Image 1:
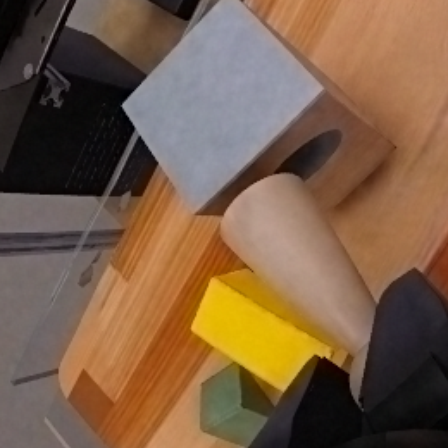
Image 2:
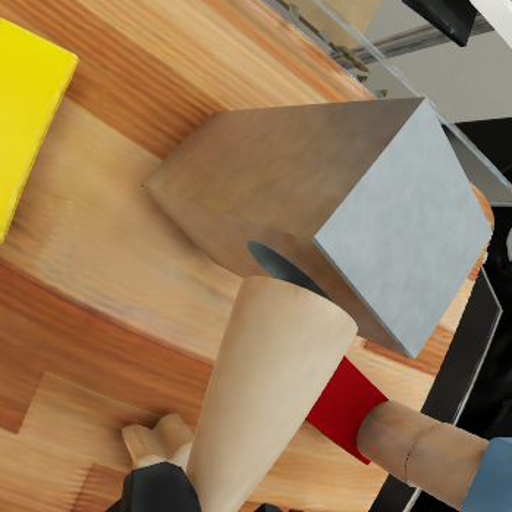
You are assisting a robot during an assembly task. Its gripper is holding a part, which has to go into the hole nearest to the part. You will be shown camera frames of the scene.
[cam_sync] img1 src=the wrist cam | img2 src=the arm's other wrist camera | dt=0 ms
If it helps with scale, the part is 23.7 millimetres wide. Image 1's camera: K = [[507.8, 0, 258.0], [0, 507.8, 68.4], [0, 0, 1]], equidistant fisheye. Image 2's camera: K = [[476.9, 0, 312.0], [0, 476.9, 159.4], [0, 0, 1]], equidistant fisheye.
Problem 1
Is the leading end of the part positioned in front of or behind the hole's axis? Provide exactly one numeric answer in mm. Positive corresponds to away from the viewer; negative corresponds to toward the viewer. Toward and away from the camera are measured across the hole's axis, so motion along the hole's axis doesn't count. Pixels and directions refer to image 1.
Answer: -18.7
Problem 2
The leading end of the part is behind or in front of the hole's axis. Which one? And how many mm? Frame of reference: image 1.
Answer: 18.7 mm in front
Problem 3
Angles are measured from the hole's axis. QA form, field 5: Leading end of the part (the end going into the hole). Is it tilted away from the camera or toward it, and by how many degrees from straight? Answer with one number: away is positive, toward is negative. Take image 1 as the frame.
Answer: 16°
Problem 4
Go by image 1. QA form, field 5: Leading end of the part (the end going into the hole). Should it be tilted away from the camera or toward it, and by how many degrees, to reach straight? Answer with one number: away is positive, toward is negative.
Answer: -16°
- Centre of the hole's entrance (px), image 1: (304, 164)
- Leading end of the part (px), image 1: (263, 211)
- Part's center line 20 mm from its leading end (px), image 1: (311, 271)
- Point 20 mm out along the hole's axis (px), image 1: (350, 218)
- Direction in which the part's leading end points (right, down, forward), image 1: [-0.51, -0.49, 0.70]
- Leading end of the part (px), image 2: (298, 308)
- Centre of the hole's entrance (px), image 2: (291, 279)
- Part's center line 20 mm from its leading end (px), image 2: (254, 404)
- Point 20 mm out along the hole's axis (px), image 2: (238, 342)
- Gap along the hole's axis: 8.6 mm
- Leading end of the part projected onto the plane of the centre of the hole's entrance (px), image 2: (325, 274)
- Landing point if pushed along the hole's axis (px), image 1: (243, 184)
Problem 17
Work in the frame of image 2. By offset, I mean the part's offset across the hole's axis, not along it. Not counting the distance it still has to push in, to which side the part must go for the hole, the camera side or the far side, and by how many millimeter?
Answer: To the far side, 23.9 mm.
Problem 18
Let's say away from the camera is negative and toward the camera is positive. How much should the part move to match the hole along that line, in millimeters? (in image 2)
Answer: -23.9 mm
